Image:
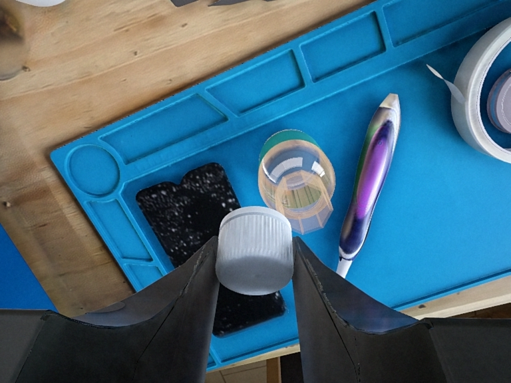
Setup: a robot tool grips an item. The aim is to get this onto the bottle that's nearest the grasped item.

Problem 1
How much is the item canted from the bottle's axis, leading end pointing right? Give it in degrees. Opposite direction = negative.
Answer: 3
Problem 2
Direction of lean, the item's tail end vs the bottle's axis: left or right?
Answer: Left
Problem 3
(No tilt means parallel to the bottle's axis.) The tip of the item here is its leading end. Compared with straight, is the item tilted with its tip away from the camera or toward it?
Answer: It's tilted with its tip toward the camera.
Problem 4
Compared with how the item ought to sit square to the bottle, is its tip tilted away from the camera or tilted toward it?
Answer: Toward it
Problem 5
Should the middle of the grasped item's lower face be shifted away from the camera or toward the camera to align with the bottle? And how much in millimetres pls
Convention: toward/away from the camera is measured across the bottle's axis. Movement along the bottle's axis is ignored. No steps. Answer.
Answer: Toward, 4 mm
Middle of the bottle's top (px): (304, 209)
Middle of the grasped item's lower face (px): (255, 230)
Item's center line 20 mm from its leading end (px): (254, 269)
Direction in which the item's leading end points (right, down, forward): [0.02, -0.69, 0.72]
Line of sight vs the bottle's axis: 24°
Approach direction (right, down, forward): [0.02, -0.34, 0.94]
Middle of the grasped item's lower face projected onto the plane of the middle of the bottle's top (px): (256, 221)
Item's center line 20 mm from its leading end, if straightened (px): (254, 253)
